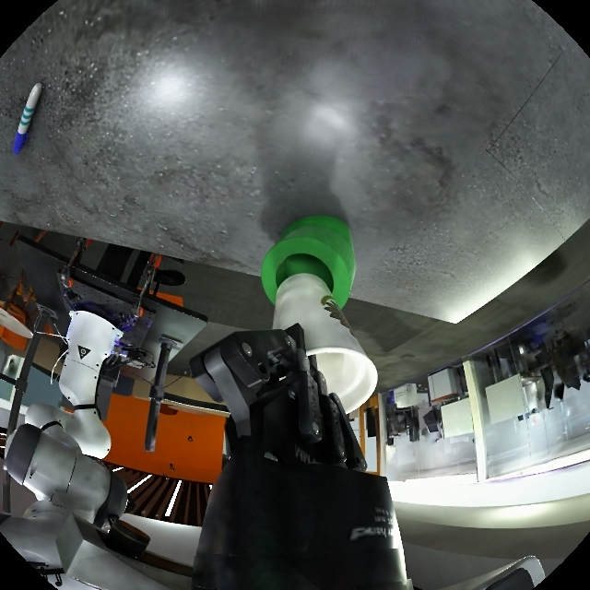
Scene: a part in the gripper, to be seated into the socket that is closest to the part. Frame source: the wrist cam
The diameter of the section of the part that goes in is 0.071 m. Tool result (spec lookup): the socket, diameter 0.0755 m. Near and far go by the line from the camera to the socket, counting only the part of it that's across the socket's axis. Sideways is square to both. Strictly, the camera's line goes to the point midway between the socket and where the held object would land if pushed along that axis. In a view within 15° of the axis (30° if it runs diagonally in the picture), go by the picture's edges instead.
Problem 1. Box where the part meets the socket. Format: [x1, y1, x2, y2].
[230, 230, 430, 430]
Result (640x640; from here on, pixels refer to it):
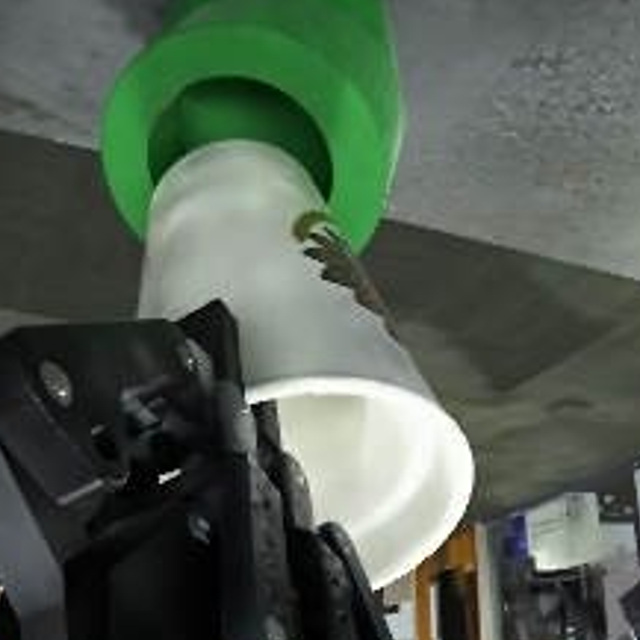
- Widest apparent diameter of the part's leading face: 168 px
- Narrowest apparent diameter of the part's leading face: 143 px
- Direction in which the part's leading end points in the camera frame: [-0.08, -0.50, 0.86]
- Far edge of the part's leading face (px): [197, 277]
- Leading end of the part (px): [233, 214]
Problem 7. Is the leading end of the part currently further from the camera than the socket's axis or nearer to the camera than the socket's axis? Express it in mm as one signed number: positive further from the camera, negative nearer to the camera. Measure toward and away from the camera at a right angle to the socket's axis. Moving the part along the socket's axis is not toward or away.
+10.9
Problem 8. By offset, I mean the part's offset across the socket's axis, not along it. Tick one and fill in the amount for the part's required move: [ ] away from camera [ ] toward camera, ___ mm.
Toward camera, 10.9 mm
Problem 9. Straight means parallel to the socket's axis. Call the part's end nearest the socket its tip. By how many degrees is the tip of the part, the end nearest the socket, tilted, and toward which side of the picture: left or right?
21° to the left
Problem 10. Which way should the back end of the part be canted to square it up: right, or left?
It should be canted left.
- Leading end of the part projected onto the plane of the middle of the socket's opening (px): [242, 200]
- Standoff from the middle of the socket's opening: 12.1 mm
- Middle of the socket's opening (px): [237, 168]
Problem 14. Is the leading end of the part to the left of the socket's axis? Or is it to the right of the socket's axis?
Right
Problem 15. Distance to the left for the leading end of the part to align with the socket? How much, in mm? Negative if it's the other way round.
+8.4
